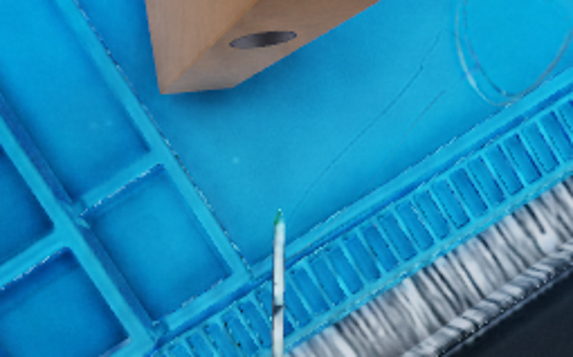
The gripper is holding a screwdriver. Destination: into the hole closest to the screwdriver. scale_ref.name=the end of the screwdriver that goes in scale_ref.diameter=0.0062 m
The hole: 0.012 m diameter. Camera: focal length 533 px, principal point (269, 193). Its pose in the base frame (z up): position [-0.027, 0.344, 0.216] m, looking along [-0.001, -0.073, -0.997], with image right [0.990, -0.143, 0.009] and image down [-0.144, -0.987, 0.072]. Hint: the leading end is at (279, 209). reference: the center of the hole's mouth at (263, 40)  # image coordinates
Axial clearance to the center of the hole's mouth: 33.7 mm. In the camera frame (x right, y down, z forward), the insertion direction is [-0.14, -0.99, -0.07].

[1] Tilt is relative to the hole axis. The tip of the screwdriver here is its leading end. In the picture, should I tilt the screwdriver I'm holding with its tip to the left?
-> Yes
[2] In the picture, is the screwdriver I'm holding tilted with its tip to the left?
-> No
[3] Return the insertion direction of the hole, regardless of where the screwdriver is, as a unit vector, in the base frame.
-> [0.00, 1.00, 0.00]
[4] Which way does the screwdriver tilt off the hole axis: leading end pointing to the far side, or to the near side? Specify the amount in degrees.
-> 6.9° to the far side
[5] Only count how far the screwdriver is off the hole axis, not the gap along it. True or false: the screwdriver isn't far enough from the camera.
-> False
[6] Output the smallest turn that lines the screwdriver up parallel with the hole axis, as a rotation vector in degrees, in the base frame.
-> [7, 0, 9]
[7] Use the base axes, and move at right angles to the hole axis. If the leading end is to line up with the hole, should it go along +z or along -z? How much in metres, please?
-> 0.004 m +z
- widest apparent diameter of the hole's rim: 62 px
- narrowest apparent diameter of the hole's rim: 13 px
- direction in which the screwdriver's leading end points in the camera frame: [0.02, -1.00, 0.04]
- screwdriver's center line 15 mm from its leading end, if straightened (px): (289, 280)
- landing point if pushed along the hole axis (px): (255, 45)
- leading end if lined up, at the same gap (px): (287, 210)
